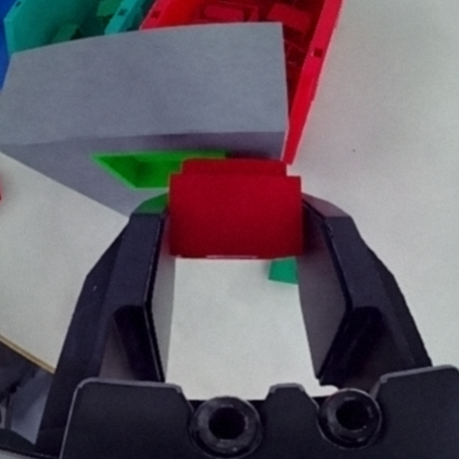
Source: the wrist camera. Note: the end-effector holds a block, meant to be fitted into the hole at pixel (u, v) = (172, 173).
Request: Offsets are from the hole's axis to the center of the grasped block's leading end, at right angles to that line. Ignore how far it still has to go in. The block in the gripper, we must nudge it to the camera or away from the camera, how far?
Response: Away from the camera, 16.2 mm.
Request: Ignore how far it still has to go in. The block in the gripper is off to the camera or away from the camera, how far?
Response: To the camera, 16.2 mm.
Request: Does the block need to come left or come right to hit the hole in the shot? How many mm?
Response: Left, 17.5 mm
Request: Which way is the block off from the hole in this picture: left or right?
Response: right
